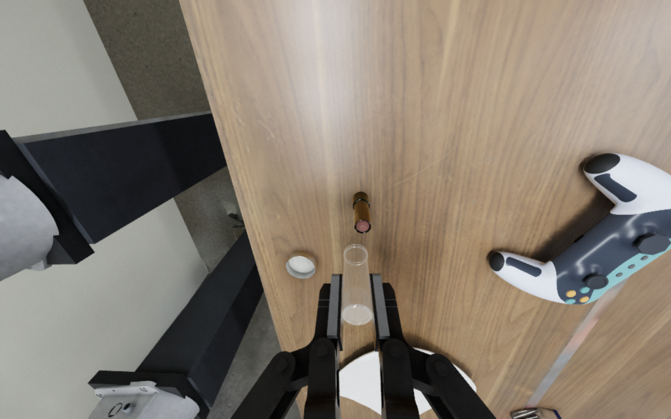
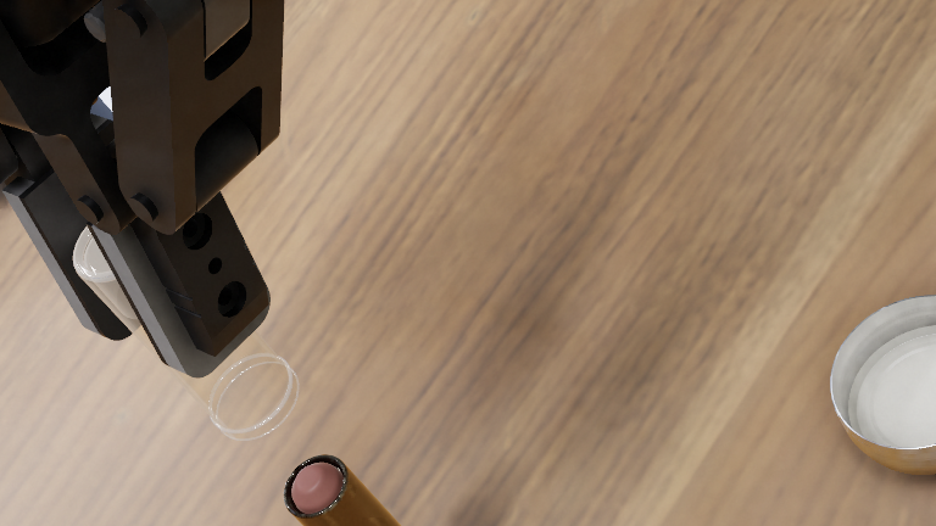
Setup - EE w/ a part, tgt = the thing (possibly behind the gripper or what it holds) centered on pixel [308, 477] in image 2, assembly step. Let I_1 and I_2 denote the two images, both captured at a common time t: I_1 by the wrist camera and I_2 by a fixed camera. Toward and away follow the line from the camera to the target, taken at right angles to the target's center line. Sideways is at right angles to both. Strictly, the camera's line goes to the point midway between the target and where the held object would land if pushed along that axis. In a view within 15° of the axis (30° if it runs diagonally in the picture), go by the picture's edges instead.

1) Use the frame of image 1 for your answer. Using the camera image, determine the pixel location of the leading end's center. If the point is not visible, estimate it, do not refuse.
(355, 253)
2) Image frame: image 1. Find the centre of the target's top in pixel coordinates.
(362, 228)
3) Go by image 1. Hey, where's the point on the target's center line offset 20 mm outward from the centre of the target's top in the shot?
(363, 242)
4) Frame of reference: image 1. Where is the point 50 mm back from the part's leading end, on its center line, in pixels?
(357, 311)
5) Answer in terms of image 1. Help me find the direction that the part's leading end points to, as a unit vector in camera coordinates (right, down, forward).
[0.06, -0.49, 0.87]
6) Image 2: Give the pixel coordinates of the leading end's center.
(257, 401)
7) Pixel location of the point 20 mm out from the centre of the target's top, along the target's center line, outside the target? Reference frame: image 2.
(260, 428)
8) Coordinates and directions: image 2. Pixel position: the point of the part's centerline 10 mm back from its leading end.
(232, 372)
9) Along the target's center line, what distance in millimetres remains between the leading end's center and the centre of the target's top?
32.1 mm
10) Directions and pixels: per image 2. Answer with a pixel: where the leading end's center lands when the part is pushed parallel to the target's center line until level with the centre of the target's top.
(334, 483)
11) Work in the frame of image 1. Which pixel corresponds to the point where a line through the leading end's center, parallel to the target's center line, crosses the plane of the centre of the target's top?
(355, 230)
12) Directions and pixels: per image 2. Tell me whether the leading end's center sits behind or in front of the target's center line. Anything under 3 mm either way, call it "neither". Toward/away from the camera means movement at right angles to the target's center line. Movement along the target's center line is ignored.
in front
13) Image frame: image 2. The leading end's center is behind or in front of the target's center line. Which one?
in front
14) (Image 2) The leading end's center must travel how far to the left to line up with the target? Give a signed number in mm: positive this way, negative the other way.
+3.2
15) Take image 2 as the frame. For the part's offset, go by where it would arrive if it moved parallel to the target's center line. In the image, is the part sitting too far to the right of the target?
Yes
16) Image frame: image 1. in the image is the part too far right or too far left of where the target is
too far left
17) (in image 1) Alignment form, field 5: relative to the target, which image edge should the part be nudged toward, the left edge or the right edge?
Right edge
